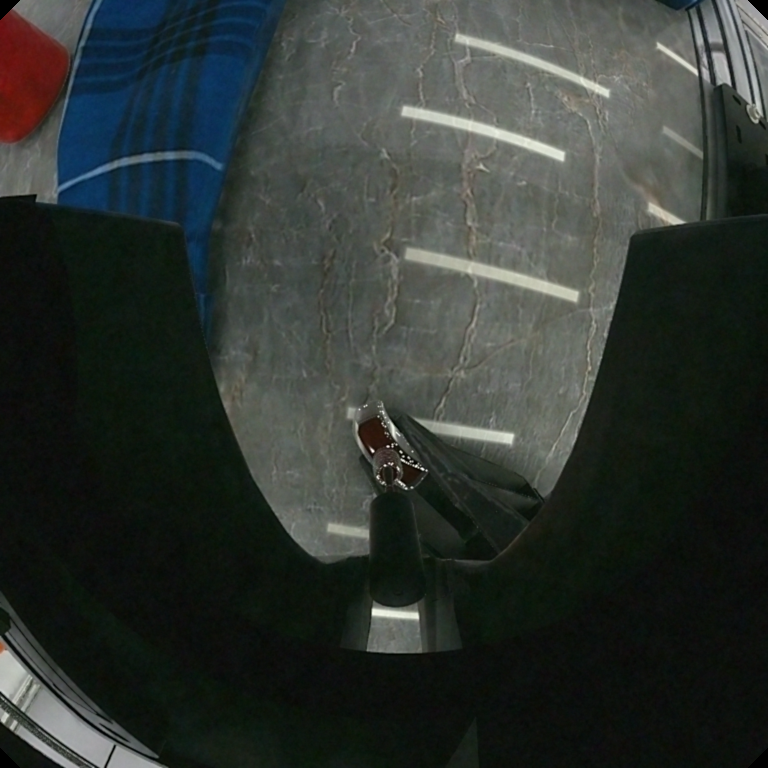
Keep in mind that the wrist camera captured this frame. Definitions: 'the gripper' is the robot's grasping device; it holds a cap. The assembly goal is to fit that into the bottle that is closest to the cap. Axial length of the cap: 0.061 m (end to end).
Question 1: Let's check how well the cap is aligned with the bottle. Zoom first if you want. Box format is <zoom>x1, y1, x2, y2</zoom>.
<zoom>340, 430, 440, 530</zoom>
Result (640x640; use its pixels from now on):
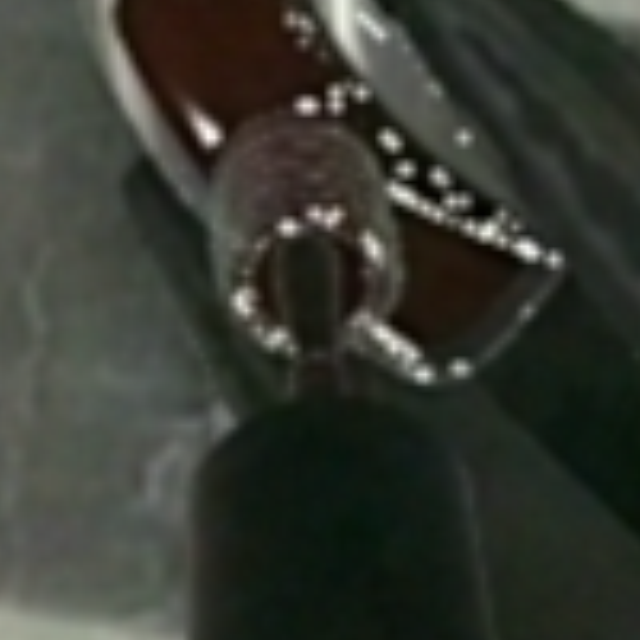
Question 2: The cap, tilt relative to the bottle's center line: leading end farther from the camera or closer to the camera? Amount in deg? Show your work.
If it were straight, the cap would be seen about 28° from end-on
It's seen about 33° from end-on
Its back end leans 33 - 28 = 5° farther from the camera, so its leading end points closer to the camera
=> Closer, 5°
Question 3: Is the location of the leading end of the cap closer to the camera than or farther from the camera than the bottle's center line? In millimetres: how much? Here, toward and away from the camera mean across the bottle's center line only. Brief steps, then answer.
Leading end at [304, 252], bottle at [309, 283]
Gap along the axis ≈ 1.9 mm
Pushed straight in, it lands at [303, 239]
Its miss has a component of 44.9 px closer to the camera
Scale that way ≈ 13.93 px/mm
Offset = 44.9 / 13.93 = 3.2 mm
=> Closer, 3.2 mm
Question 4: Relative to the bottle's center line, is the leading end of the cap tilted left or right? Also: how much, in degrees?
Left, 1°
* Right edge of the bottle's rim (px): [367, 280]
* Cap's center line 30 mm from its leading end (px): [330, 568]
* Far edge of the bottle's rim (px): [311, 333]
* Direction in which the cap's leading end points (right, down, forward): [-0.04, -0.34, 0.94]
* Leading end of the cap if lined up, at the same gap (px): [310, 297]
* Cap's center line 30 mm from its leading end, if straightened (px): [318, 527]
